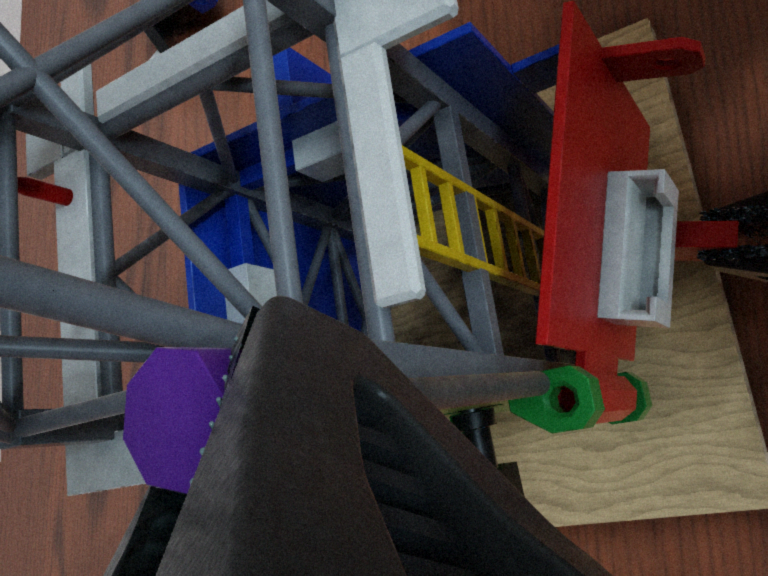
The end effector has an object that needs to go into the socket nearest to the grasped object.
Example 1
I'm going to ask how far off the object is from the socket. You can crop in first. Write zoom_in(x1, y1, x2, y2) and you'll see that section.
zoom_in(510, 300, 640, 430)
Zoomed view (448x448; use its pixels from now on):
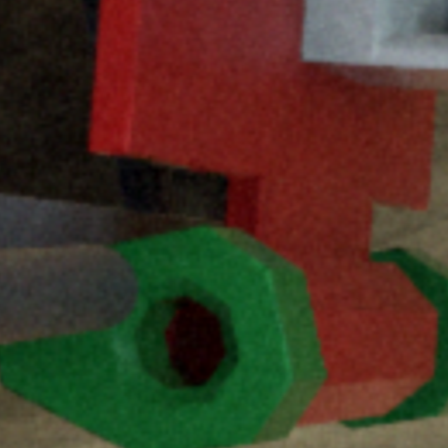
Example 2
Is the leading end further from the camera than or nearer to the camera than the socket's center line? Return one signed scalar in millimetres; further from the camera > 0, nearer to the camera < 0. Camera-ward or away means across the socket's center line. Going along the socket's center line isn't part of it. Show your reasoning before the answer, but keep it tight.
Leading end at [124, 284], socket at [173, 342]
Gap along the axis ≈ 3.0 mm
Pushed straight in, it lands at [137, 285]
Its miss has a component of 34.8 px further from the camera
Scale that way ≈ 13.26 px/mm
Offset = 34.8 / 13.26 = 2.6 mm
=> 2.6
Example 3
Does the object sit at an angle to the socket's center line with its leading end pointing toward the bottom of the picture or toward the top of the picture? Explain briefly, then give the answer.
Leading end at [124, 284]
20 mm back along its center line: [25, 294]
If it were straight, that would be at [27, 280]
The difference has a component of 13.7 px toward the bottom of the picture
At about 15.2 px/mm, that's 13.7 / 15.2 = 0.9 mm
Its rear end leans asin(0.9 / 20) = 3° that way, so its leading end points toward the top of the picture
=> up
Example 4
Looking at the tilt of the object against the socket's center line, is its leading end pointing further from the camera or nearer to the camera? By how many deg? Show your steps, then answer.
If it were straight, the object would be seen about 18° from end-on
It's seen about 19° from end-on
Its rear end leans 19 - 18 = 1° further from the camera, so its leading end points nearer to the camera
=> 1 degree nearer
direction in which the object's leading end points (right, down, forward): [0.52, 0.08, 0.85]
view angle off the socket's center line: 17 degrees
